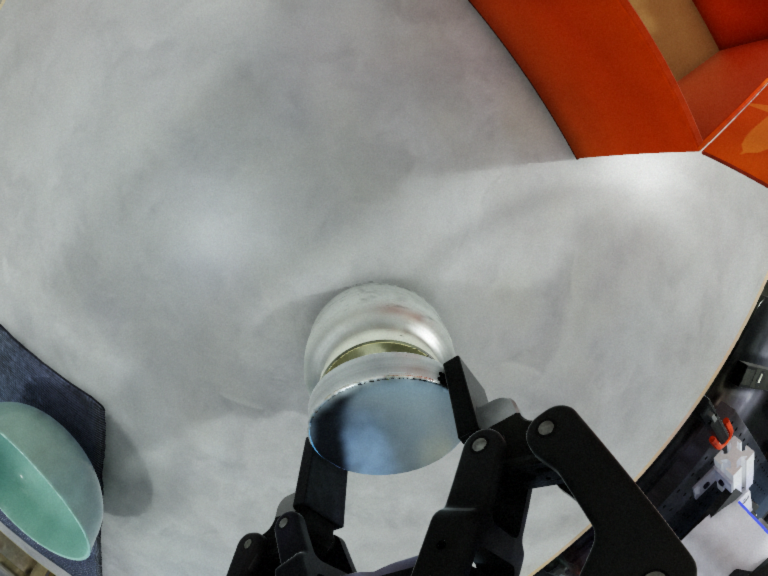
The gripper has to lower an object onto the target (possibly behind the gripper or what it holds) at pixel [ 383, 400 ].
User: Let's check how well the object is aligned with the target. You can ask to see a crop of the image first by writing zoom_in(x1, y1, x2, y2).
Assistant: zoom_in(250, 270, 490, 510)
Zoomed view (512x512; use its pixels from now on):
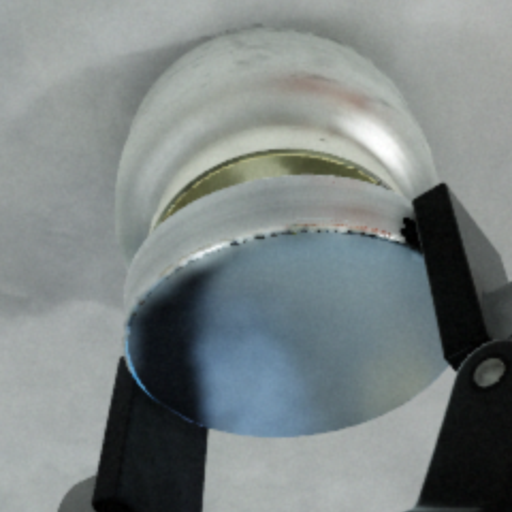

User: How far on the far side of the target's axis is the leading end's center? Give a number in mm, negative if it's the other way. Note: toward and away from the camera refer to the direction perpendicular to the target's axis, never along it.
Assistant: -3.3

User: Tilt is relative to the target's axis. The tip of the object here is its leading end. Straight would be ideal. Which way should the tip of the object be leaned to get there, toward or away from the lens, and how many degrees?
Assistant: Away from the lens, 16°

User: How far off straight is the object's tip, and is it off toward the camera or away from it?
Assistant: 16°, toward the camera

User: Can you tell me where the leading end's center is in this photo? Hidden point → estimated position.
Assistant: (291, 298)

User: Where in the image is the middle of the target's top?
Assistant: (285, 279)

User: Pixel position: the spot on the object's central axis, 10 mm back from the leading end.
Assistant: (296, 338)

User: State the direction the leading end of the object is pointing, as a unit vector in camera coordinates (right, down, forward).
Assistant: [-0.09, -0.50, 0.86]

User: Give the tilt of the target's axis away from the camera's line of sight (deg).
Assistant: 32 degrees

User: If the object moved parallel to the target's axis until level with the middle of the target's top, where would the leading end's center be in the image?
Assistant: (287, 265)

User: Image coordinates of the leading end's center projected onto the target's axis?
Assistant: (289, 313)
